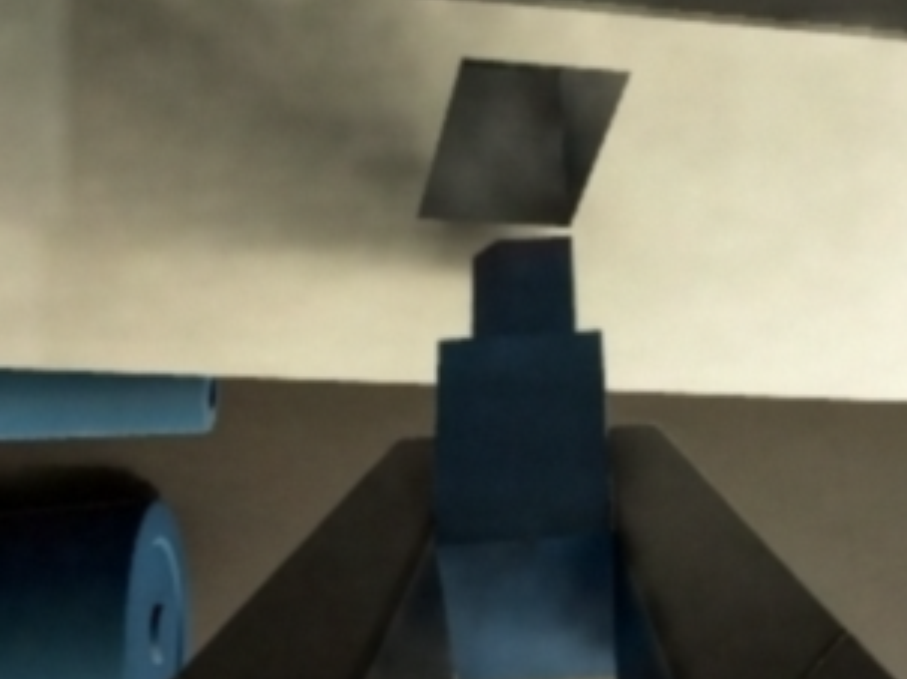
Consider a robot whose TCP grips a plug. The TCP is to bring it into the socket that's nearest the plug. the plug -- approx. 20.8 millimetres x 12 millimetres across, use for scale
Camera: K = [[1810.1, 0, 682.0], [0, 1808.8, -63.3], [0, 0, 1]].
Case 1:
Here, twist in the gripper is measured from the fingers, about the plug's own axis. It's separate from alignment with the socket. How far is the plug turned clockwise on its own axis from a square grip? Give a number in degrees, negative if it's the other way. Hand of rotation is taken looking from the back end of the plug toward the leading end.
-1

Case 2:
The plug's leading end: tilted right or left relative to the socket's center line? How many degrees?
2° right

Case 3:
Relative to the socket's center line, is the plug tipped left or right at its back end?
Left

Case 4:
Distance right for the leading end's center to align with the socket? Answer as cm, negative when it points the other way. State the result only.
0.0

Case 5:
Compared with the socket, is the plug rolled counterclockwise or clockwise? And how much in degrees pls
15° counterclockwise

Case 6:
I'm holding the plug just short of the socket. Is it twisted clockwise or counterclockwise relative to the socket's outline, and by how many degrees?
Counterclockwise, 15 degrees.

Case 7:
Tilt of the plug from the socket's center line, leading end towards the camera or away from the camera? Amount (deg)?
6° away

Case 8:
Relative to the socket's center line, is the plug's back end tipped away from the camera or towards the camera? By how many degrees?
6° towards

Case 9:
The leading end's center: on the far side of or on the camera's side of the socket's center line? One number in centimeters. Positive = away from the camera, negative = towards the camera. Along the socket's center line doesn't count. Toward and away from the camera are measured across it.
+1.3

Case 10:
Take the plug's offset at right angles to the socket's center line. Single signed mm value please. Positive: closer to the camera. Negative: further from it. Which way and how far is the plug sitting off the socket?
-13

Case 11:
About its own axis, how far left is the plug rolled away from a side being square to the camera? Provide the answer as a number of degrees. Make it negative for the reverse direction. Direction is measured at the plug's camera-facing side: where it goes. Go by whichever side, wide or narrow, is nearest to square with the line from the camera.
+3

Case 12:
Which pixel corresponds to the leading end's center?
(527, 301)

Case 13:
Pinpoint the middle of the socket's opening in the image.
(519, 148)

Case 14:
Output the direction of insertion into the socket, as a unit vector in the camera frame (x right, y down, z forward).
[-0.10, -0.75, 0.66]

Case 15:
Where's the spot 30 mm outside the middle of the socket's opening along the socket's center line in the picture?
(536, 516)

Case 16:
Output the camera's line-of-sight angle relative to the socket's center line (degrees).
55

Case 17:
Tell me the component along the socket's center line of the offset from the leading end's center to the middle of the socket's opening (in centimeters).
0.6

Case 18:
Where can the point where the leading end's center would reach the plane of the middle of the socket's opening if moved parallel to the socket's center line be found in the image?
(524, 235)

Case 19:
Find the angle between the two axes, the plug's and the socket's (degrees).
6
